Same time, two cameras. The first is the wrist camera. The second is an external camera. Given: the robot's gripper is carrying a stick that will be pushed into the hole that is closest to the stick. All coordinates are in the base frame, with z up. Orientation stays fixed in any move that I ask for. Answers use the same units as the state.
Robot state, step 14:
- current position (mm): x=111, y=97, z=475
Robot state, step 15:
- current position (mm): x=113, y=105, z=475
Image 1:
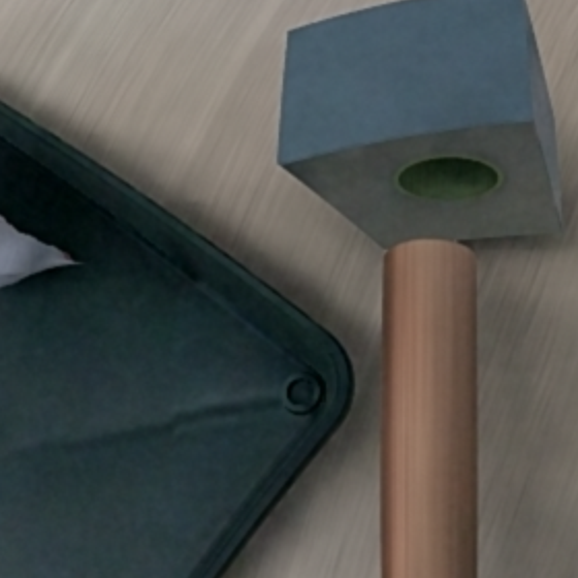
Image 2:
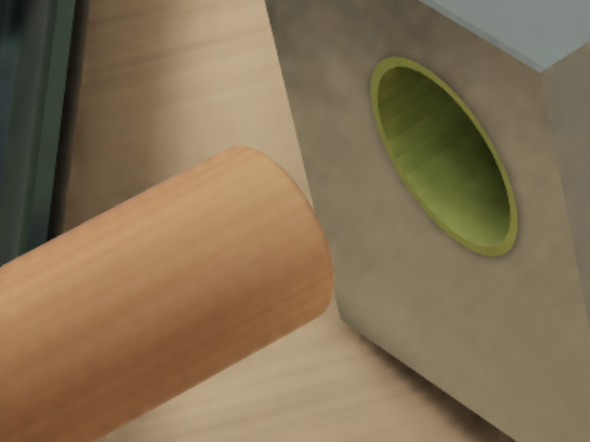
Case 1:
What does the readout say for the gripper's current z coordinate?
475 mm
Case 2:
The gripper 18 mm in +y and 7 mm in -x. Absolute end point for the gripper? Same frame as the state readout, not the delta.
x=106, y=123, z=475
